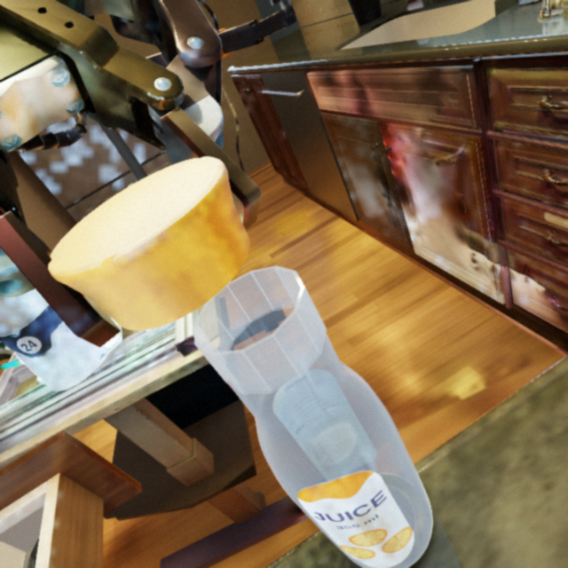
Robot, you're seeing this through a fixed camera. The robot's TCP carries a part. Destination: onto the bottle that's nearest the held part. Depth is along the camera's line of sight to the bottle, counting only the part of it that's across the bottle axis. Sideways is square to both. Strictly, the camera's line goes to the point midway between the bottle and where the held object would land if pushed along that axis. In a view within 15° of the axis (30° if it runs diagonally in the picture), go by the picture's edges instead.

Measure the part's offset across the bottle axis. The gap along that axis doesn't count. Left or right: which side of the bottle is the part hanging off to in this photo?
left
